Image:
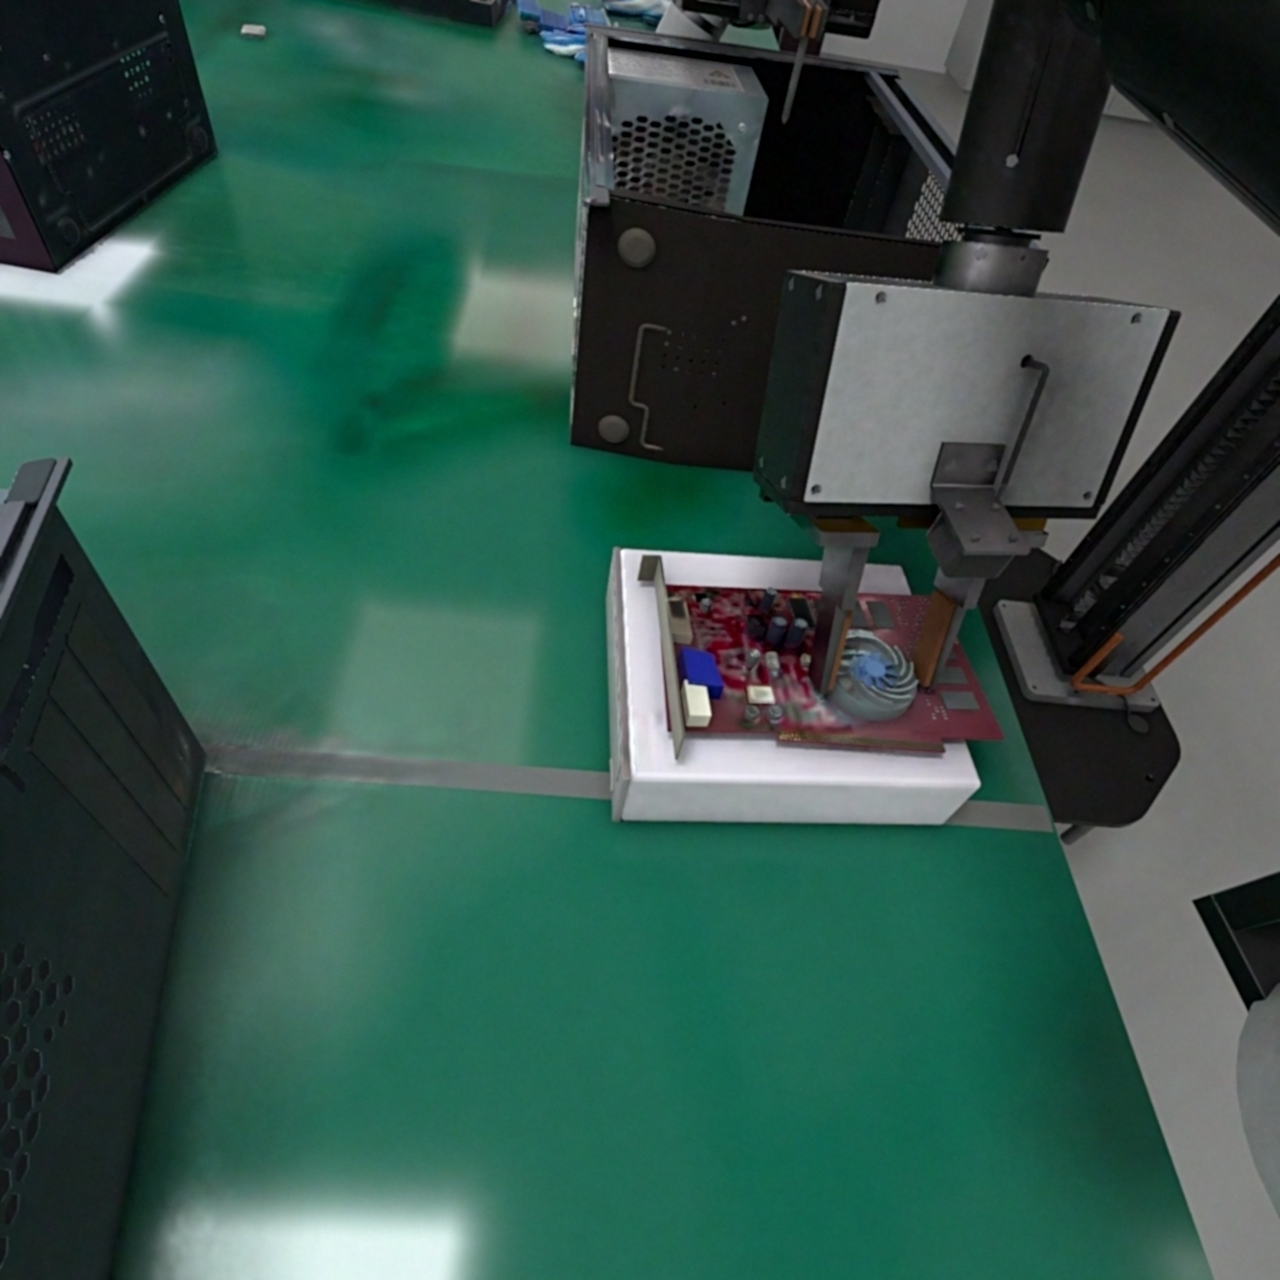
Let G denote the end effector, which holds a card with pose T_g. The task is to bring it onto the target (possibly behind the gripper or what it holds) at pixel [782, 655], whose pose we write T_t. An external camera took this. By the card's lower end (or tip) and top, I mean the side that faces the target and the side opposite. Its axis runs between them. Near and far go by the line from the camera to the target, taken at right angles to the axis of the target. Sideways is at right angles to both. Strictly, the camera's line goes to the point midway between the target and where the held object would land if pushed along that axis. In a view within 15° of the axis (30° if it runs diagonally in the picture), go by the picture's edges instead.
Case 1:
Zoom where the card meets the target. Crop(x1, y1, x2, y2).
crop(510, 330, 1200, 1020)
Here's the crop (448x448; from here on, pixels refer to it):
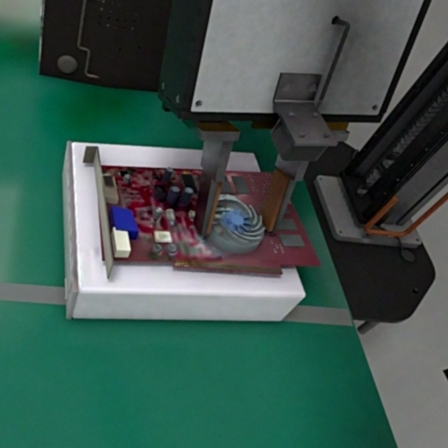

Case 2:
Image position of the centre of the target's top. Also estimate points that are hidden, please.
(176, 211)

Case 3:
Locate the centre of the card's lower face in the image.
(198, 216)

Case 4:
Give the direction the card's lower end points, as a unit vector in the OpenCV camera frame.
[-0.14, 0.66, 0.74]

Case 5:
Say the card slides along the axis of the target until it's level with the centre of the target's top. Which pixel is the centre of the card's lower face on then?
(196, 220)

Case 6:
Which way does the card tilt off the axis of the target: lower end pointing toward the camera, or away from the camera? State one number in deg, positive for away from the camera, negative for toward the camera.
-2

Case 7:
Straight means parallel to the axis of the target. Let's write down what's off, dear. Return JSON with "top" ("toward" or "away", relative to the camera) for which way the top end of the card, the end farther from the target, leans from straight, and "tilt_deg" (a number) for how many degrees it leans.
{"top": "away", "tilt_deg": 2}

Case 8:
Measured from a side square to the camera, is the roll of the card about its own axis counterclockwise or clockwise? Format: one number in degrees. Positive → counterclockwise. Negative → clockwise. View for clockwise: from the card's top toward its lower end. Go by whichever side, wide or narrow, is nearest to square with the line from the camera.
34

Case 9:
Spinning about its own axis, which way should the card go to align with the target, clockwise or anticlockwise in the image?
It should go clockwise.

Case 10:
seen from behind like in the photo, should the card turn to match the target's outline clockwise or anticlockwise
clockwise
